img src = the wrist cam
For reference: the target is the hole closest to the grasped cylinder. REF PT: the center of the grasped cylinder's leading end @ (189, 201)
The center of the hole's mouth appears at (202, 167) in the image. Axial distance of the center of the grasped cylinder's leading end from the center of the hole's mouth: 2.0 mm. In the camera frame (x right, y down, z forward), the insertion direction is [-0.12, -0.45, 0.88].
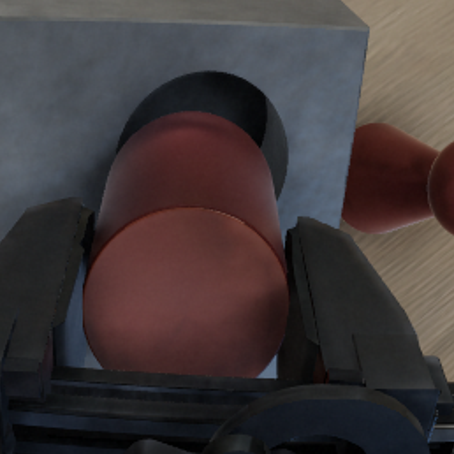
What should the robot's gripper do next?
Tilt the grasped cylinder's back end 6° right and 2° to the far side, pivoting on its leading end. Move the grasped cylinder 4 mm right and 6 mm to the near side. Then push it straight in.
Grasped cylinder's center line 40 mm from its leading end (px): (189, 313)
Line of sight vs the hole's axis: 27°
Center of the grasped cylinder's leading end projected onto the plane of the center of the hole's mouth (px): (188, 197)
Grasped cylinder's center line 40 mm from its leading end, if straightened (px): (214, 315)
